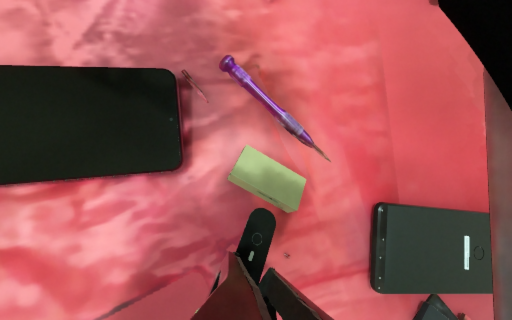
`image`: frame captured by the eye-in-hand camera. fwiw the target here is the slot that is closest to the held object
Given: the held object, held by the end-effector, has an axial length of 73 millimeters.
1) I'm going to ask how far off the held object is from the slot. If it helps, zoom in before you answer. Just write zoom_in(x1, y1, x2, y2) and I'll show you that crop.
zoom_in(220, 170, 330, 280)
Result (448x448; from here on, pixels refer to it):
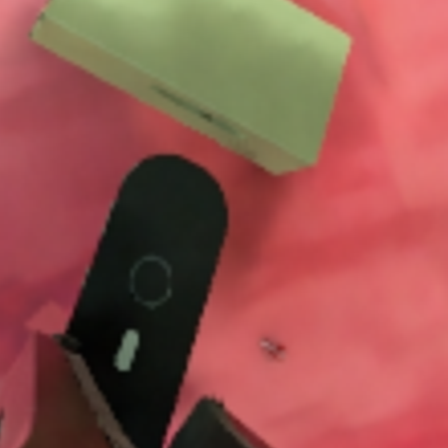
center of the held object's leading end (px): (189, 160)
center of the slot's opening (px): (198, 112)
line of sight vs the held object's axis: 75°
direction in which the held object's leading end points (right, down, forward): [0.34, -0.81, 0.48]
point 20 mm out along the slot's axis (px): (152, 230)
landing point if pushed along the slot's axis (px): (211, 104)
